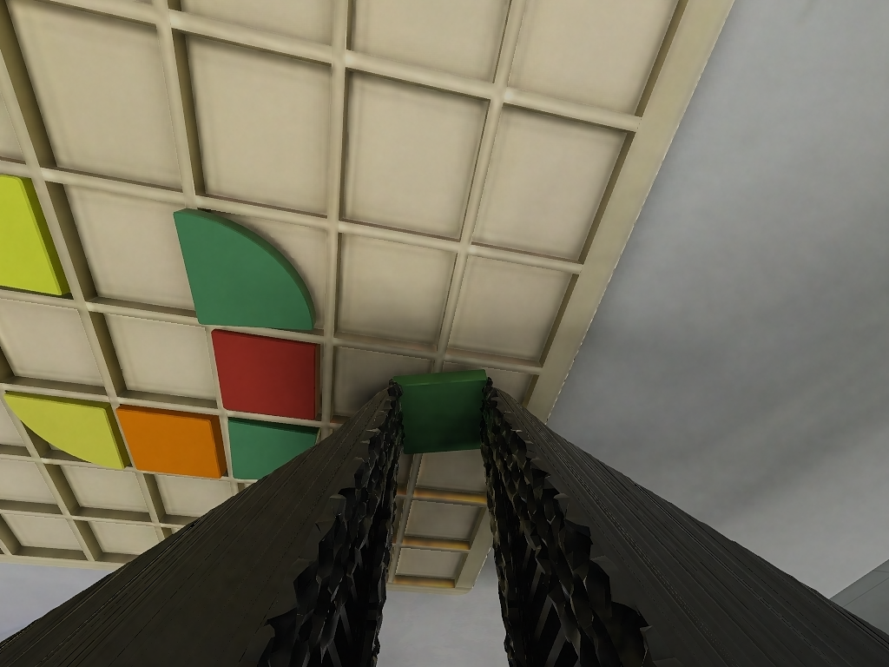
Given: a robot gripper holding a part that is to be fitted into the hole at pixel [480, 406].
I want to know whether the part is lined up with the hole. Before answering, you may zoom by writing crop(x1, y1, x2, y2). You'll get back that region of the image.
crop(320, 260, 600, 540)
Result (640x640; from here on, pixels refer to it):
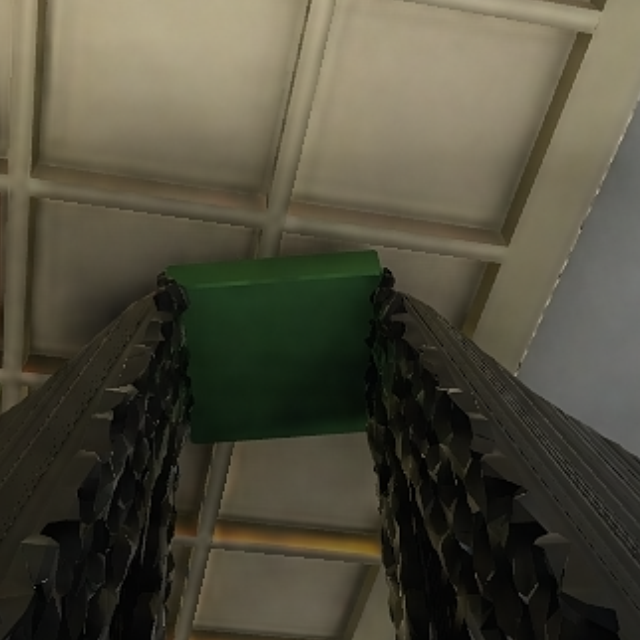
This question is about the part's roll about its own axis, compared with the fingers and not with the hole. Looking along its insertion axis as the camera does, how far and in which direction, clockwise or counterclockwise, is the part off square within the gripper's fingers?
It's 6° counterclockwise off square in the fingers.
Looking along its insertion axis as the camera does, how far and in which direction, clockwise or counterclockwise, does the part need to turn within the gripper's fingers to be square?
It needs to turn 6° clockwise in the fingers.
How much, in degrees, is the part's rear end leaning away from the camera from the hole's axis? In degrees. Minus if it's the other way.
0
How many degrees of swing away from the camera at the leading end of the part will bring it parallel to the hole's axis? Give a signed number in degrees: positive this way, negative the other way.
0
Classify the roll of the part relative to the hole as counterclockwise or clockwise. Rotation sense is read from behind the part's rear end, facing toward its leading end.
counterclockwise
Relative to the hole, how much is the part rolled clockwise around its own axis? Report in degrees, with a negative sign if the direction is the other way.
-15
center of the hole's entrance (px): (366, 334)
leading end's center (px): (280, 338)
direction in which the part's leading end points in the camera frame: [-0.02, -0.47, 0.88]
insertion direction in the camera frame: [-0.02, -0.47, 0.88]
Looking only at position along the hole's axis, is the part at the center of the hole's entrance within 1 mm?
yes
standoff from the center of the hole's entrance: 0 mm
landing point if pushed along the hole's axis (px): (280, 336)
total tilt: 0 deg
